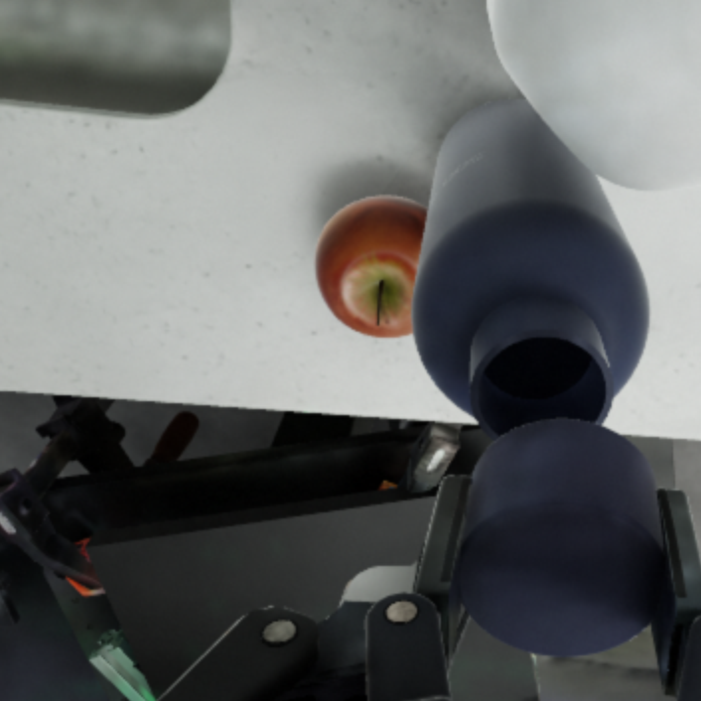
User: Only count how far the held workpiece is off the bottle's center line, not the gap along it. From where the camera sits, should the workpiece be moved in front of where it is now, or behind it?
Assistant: in front

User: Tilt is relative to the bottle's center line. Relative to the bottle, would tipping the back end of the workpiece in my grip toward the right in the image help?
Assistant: Yes

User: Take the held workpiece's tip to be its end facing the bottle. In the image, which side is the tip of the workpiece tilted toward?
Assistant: Right

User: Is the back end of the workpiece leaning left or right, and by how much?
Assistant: Left, 7°

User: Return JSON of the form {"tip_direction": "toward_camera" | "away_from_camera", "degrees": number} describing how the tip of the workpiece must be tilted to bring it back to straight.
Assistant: {"tip_direction": "away_from_camera", "degrees": 2}

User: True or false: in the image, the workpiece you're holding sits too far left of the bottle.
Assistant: False
